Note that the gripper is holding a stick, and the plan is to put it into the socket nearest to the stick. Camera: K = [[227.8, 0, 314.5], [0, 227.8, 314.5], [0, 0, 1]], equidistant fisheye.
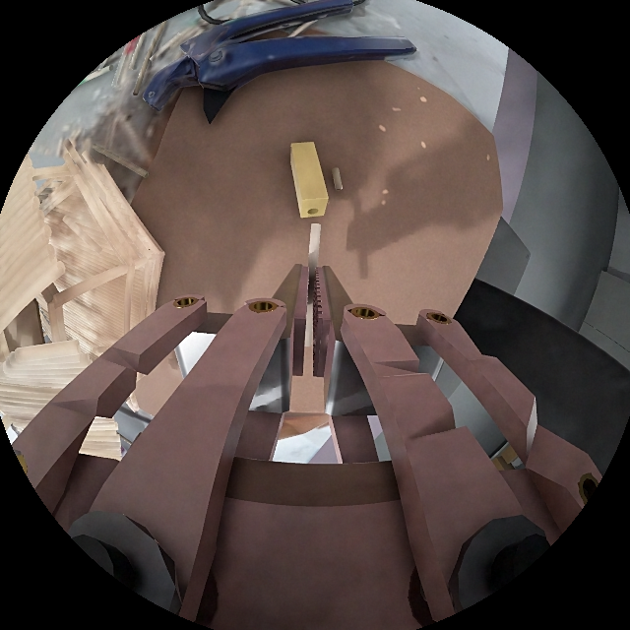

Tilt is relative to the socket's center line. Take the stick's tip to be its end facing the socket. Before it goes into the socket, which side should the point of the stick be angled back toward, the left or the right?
It should be angled back toward the left.

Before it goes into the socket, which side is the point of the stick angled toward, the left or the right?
It's angled toward the right.

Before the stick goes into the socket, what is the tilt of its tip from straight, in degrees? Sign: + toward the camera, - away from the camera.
+11°

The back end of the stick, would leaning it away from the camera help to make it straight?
No
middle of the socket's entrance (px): [312, 211]
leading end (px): [316, 224]
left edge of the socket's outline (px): [307, 212]
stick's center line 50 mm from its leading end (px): [308, 322]
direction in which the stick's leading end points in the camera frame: [0.08, -0.99, -0.14]
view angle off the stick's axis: 75 degrees
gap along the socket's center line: 8.1 mm
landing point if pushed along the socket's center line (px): [313, 211]
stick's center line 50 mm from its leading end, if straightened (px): [334, 322]
